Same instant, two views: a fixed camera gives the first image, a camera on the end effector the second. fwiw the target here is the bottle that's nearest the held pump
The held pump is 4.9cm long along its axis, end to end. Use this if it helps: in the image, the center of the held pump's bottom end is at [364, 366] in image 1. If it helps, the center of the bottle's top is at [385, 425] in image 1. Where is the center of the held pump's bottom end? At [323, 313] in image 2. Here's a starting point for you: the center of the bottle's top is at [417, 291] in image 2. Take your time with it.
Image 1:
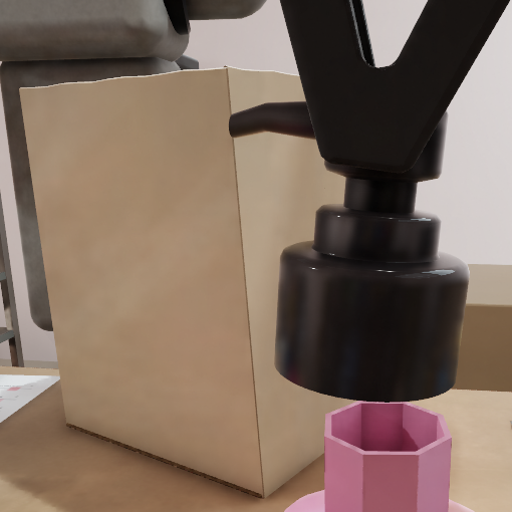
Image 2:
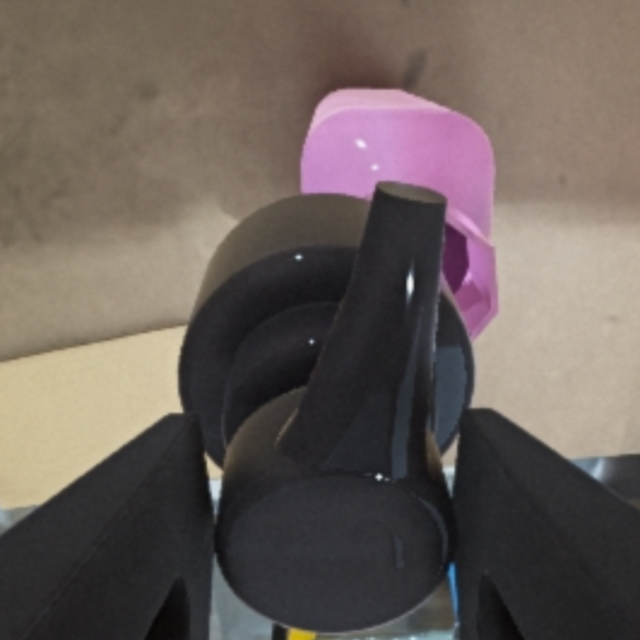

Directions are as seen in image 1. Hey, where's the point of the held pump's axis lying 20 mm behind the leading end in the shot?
[373, 265]

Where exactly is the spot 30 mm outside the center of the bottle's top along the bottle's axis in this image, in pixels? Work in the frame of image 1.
[388, 296]

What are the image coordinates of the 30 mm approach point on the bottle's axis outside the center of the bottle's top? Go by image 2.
[444, 365]

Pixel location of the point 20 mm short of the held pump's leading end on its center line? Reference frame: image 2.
[327, 385]

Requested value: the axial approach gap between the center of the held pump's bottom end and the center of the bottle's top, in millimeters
19.8

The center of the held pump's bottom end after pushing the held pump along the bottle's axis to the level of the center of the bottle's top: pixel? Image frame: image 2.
[323, 271]

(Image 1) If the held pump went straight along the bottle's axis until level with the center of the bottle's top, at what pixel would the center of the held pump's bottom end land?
[363, 457]

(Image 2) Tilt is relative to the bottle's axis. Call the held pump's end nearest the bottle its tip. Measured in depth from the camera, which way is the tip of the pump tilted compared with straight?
Toward the camera

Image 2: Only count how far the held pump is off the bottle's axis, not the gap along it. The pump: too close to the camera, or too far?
Too close

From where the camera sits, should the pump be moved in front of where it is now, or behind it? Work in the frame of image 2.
behind
